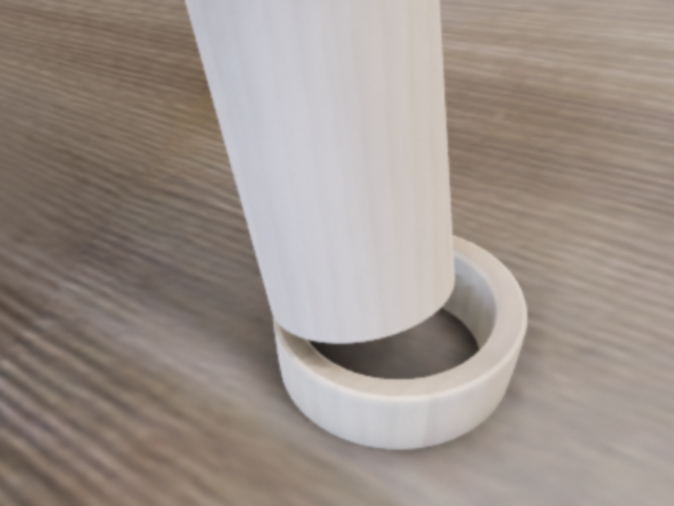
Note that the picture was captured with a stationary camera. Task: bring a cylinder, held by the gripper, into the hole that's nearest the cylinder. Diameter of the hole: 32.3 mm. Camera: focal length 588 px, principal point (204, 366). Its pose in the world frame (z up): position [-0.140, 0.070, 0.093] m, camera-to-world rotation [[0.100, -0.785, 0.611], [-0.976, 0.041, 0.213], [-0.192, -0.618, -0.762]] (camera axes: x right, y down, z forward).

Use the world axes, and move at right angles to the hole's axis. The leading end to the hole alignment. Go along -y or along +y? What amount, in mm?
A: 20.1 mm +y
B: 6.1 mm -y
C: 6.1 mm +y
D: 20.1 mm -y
B
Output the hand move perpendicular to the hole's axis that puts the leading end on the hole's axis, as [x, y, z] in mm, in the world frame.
[1.4, -6.1, 0.0]
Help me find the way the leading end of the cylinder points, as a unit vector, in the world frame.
[-0.21, -0.13, -0.97]
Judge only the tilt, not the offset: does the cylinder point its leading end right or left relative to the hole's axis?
Right
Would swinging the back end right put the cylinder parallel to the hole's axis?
Yes
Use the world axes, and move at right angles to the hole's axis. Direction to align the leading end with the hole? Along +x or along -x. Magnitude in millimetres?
+x, 1.4 mm
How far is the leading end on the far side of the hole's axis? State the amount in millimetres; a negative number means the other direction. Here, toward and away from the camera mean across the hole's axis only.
-2.0
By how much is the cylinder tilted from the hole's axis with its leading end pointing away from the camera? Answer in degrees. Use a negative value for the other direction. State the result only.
-11
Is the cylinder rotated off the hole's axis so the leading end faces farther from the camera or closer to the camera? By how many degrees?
Closer, 11 deg
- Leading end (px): (358, 288)
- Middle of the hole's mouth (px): (393, 302)
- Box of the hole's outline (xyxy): [297, 239, 498, 377]
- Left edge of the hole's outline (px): (296, 301)
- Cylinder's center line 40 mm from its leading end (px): (315, 28)
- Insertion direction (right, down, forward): [0.19, 0.62, 0.76]
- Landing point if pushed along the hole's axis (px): (358, 309)
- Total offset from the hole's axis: 6.2 mm
